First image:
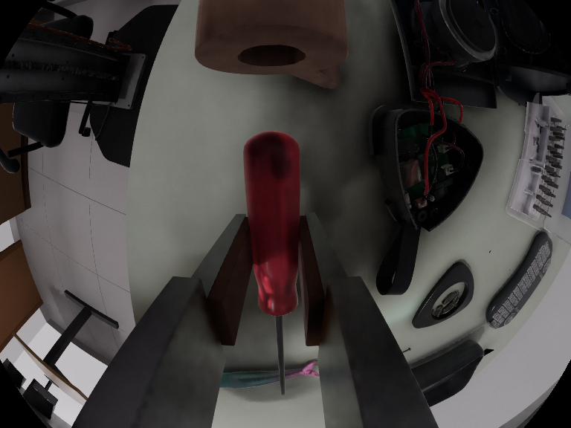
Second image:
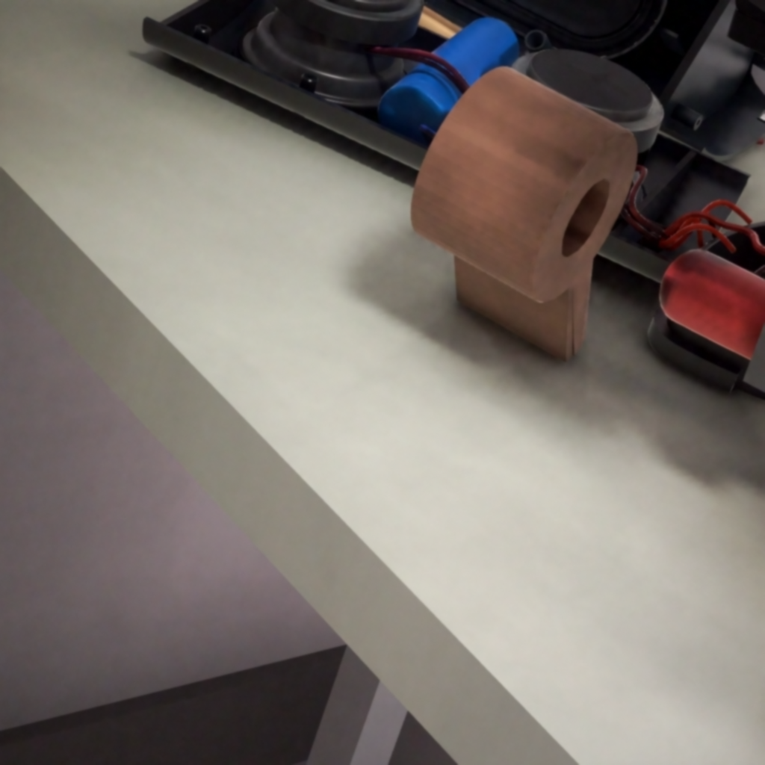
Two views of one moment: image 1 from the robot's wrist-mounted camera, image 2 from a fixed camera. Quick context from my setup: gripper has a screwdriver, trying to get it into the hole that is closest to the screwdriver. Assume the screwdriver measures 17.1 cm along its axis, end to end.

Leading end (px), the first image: (271, 130)
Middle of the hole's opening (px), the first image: (271, 56)
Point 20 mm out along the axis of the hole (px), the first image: (272, 118)
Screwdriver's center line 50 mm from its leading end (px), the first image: (275, 269)
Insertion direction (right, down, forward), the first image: [-0.01, -0.93, -0.36]
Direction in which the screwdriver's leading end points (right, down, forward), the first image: [-0.02, -0.94, -0.35]
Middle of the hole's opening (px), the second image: (585, 218)
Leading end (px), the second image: (667, 273)
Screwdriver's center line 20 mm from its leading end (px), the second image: (741, 313)
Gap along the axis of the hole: 23.7 mm
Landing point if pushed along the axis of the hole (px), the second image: (581, 226)
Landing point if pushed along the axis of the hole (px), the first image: (270, 59)

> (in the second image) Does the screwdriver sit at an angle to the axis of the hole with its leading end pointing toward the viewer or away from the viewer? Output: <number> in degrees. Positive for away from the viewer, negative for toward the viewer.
-0.1

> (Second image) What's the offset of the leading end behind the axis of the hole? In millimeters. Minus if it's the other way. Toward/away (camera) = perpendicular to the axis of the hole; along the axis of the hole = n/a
0.5

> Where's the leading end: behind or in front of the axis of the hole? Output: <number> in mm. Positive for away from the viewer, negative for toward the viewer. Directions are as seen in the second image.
0.5

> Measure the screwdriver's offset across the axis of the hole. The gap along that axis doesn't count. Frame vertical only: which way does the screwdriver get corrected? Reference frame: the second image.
Toward the top

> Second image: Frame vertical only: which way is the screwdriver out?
Toward the bottom
